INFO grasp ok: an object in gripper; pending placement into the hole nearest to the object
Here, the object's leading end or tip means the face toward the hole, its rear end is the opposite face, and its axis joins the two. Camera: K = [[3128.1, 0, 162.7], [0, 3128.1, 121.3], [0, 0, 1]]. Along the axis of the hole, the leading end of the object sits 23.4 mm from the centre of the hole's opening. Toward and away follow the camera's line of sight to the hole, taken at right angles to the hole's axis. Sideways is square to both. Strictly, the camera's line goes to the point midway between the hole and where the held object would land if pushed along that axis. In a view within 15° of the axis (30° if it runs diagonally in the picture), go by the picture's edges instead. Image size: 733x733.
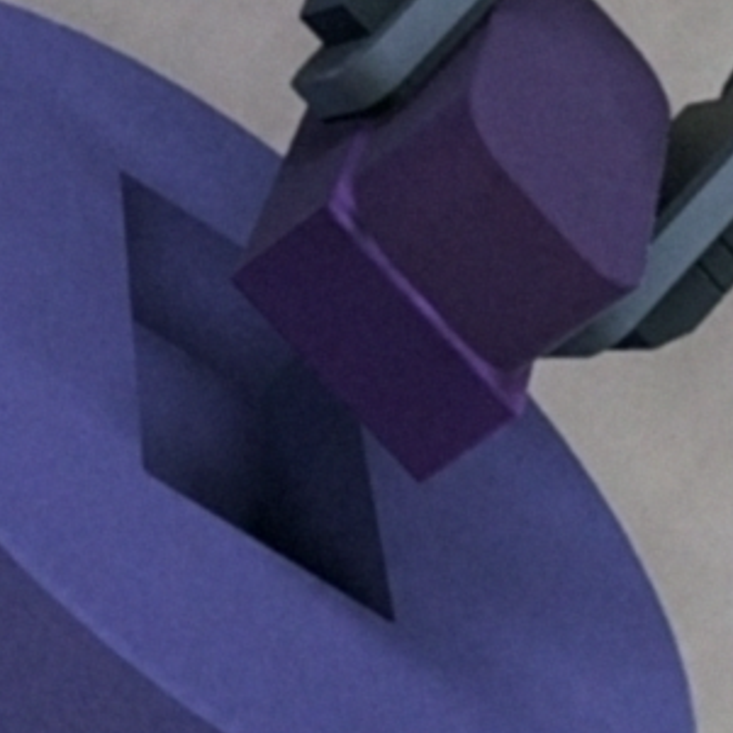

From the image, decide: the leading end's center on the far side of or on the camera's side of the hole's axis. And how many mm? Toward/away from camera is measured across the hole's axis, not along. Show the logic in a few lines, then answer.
Leading end at [369, 259], hole at [249, 382]
Gap along the axis ≈ 23.4 mm
Pushed straight in, it lands at [245, 395]
Its miss has a component of 12.4 px towards the camera
Scale that way ≈ 3.32 px/mm
Offset = 12.4 / 3.32 = 3.7 mm
Answer: Camera's side, 3.7 mm
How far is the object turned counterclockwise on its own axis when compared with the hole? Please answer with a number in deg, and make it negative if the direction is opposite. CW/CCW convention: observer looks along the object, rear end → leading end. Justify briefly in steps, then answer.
Across its leading end, its midline runs from [278, 161] to [458, 355]
Matched to the hole, that would run from [275, 179] to [459, 337]
So it's rolled about 14° clockwise
Answer: -14
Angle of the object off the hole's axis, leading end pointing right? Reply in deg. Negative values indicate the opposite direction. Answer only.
-10
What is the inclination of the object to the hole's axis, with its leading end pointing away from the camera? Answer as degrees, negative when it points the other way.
4
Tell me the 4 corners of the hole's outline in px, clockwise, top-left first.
[120, 168], [339, 309], [396, 626], [141, 471]
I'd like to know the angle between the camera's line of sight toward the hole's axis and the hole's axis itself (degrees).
67°
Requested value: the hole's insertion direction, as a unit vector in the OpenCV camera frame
[-0.61, 0.71, 0.36]
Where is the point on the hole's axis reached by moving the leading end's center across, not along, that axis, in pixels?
[372, 247]
